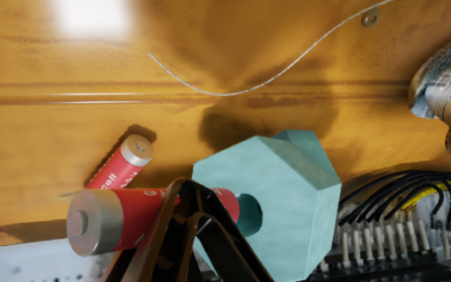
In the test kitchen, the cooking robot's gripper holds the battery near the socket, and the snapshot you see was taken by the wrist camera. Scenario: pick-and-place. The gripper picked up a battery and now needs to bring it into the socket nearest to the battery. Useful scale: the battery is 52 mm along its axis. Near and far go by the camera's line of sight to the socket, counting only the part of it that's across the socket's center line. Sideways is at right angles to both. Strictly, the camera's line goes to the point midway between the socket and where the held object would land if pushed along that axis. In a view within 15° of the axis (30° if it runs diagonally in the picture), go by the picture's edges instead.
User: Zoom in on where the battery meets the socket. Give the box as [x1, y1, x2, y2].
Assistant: [20, 32, 270, 282]
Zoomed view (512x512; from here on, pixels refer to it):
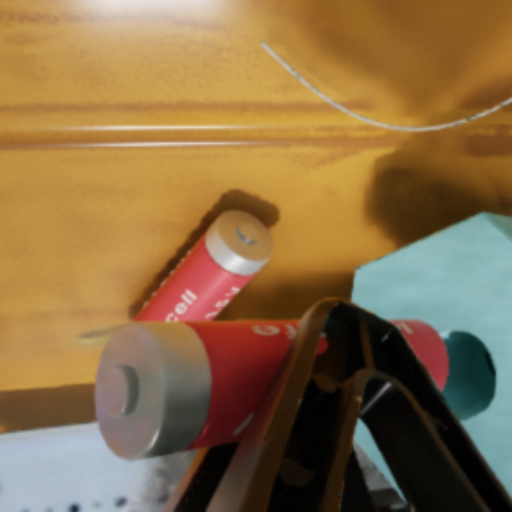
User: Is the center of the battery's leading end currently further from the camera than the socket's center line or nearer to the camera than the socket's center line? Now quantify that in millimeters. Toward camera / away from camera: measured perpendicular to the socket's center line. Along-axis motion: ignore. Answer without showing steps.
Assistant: 0 mm
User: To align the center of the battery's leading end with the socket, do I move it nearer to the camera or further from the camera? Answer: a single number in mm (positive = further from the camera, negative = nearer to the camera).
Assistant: 0
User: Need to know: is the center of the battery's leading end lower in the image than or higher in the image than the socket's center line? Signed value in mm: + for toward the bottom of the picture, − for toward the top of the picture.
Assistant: -4
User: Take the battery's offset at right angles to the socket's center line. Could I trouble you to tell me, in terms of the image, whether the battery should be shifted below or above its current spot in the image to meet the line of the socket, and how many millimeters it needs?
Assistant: Below, 4 mm
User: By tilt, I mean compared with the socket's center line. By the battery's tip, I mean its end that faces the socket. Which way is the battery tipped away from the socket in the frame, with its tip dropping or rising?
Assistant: dropping
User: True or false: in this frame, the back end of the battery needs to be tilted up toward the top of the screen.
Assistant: False
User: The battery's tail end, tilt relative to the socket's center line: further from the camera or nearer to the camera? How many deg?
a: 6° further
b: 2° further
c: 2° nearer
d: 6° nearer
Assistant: a
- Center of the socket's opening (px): (455, 374)
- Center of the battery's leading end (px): (417, 362)
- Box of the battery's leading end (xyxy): [384, 319, 452, 405]
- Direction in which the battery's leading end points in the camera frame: [0.60, 0.12, 0.79]
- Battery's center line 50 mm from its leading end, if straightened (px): (163, 427)
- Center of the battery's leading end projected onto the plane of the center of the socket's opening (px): (449, 353)
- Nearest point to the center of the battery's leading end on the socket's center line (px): (423, 385)
